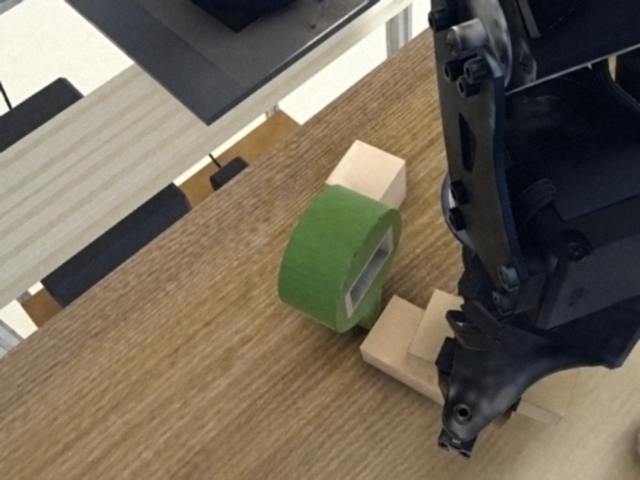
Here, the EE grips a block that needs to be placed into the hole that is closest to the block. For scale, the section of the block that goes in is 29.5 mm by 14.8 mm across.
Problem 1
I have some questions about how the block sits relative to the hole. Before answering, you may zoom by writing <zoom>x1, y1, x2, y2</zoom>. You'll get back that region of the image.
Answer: <zoom>270, 110, 640, 480</zoom>
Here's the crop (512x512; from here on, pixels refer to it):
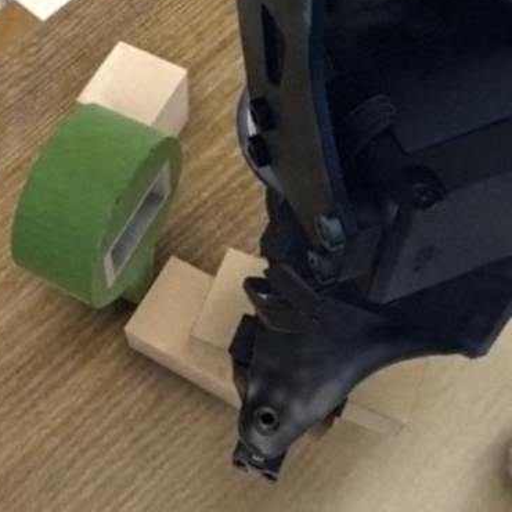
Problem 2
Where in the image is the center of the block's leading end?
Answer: (208, 300)
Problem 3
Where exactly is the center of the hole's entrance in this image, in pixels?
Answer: (138, 223)
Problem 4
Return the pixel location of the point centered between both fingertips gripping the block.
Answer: (309, 346)
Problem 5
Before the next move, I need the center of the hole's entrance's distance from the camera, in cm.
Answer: 28.9 cm
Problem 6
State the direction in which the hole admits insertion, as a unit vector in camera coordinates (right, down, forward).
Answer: [-0.85, -0.40, 0.35]
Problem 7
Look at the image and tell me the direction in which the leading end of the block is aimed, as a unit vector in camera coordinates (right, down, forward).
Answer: [-0.89, -0.33, 0.32]
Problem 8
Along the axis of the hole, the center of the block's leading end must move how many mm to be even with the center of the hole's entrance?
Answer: 29.1 mm
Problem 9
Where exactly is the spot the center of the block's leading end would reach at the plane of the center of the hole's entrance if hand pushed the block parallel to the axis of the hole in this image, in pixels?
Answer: (120, 256)
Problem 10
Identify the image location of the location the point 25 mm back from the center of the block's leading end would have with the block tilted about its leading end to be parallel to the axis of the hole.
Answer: (289, 340)
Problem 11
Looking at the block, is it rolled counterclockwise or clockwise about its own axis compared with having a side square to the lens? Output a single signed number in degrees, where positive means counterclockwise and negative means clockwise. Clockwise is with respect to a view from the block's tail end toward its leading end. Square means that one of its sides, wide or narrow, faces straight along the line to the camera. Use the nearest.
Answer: -21
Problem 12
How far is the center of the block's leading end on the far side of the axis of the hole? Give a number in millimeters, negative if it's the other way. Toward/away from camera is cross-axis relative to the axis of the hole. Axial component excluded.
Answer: -2.0
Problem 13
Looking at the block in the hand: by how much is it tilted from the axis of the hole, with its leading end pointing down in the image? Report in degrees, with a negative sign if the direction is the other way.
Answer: 5
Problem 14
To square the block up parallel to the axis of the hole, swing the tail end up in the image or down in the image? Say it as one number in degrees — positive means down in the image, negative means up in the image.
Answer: 5
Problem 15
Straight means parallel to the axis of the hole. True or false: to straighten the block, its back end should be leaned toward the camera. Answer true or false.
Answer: true
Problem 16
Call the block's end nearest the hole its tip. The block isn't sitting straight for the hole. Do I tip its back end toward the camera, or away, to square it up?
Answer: Toward
